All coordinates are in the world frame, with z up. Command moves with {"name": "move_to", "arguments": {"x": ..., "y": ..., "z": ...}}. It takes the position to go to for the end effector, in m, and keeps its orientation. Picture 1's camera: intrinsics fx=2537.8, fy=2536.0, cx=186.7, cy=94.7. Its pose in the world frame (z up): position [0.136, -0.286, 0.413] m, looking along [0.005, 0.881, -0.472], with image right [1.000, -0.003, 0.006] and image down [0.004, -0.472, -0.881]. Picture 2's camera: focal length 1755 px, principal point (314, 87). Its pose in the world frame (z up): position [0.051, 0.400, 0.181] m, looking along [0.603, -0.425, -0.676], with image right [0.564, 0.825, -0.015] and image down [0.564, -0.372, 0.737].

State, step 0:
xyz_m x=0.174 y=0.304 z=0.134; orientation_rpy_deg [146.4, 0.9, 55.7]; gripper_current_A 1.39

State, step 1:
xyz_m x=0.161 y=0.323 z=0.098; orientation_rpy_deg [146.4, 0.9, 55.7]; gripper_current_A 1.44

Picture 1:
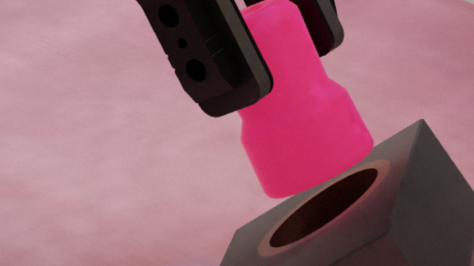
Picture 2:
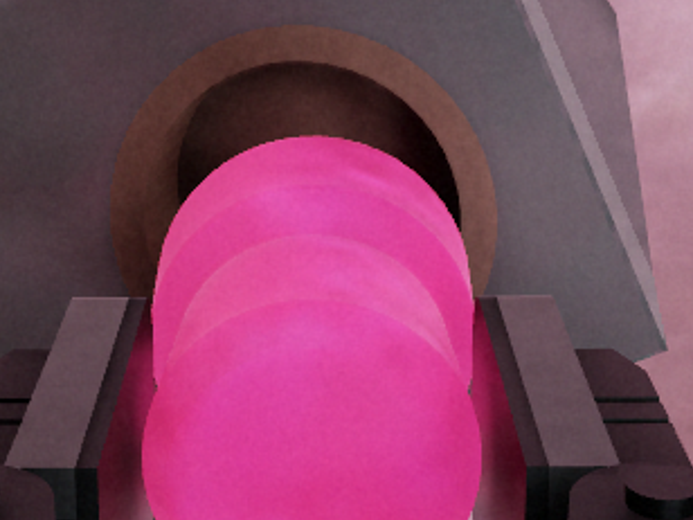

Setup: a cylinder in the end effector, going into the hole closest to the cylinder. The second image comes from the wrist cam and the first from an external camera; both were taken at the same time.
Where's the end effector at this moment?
x=0.161 y=0.323 z=0.098

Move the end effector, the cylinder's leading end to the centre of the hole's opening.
{"name": "move_to", "arguments": {"x": 0.161, "y": 0.321, "z": 0.089}}
